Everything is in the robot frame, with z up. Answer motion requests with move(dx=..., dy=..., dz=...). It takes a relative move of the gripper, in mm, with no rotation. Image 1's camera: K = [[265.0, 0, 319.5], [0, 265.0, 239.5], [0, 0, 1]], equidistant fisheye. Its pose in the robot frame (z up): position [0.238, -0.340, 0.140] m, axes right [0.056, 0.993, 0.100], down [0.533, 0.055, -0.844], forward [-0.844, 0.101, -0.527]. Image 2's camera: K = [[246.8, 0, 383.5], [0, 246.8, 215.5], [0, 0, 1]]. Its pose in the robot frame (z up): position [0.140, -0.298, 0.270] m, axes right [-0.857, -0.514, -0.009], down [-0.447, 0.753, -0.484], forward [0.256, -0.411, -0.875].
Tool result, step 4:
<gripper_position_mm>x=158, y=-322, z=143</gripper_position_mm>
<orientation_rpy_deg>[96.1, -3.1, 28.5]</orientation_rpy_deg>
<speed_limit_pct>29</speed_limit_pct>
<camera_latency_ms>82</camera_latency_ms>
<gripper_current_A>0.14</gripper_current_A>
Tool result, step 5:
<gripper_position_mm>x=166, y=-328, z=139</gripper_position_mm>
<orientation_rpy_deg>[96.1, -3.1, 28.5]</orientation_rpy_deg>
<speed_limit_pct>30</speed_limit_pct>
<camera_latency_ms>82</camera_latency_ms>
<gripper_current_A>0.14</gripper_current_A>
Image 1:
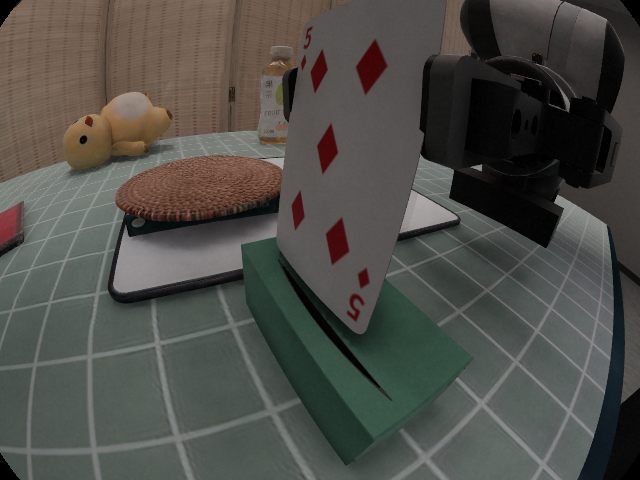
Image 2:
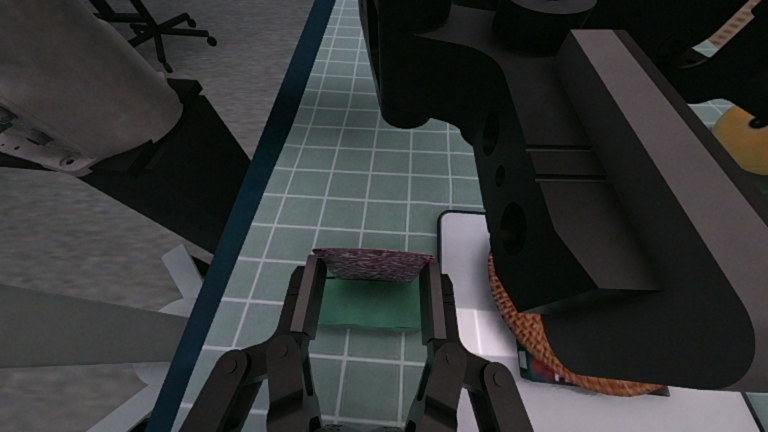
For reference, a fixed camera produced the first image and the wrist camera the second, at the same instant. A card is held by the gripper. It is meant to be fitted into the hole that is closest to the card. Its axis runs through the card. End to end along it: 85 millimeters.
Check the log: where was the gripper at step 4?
x=158, y=-322, z=143
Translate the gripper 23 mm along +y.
move(dx=0, dy=23, dz=0)
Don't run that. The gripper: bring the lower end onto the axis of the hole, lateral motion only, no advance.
move(dx=12, dy=4, dz=0)
